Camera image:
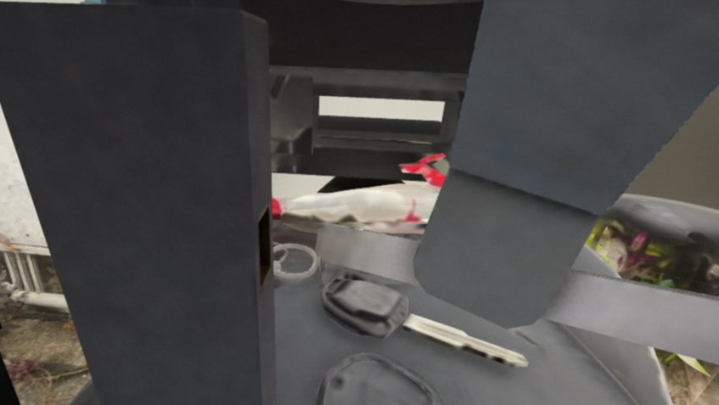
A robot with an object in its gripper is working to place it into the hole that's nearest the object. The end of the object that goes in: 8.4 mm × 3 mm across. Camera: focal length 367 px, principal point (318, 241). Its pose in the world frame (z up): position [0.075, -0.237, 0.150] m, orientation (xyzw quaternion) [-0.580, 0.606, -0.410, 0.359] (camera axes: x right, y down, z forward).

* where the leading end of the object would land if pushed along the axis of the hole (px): (272, 236)
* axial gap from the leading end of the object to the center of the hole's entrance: 10.1 mm
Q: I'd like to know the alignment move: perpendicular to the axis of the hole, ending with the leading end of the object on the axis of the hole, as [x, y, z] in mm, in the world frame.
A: [-7.1, 1.2, 0.9]
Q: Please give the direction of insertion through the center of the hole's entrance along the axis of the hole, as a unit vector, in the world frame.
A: [0.17, 0.99, 0.00]
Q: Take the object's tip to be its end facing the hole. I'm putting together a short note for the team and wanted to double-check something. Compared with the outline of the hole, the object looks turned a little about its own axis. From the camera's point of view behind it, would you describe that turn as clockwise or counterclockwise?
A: Clockwise
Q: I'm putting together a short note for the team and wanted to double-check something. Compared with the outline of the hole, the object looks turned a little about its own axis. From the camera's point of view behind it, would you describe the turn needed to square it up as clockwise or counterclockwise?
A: Counterclockwise
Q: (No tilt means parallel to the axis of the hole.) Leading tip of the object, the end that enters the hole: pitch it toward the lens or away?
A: Toward the lens
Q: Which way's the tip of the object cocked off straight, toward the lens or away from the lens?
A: Away
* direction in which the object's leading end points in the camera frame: [-0.88, -0.20, 0.43]
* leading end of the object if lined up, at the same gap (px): (315, 250)
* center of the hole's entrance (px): (264, 246)
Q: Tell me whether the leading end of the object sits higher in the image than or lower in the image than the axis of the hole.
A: higher
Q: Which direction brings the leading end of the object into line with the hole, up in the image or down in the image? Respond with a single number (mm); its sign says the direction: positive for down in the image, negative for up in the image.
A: 2.2
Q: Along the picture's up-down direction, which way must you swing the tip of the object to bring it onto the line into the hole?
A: Downward
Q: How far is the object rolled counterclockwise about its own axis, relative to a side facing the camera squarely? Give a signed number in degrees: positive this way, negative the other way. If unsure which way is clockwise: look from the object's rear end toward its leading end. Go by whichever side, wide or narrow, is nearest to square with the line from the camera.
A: 8
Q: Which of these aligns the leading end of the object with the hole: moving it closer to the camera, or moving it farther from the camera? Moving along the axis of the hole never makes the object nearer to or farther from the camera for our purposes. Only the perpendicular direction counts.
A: closer
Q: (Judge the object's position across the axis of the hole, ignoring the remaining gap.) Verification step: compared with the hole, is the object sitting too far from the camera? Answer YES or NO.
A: YES
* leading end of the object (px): (318, 240)
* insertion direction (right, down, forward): [-0.99, -0.08, 0.07]
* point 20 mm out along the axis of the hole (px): (365, 254)
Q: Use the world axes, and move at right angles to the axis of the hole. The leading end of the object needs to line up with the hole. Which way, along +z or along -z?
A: +z
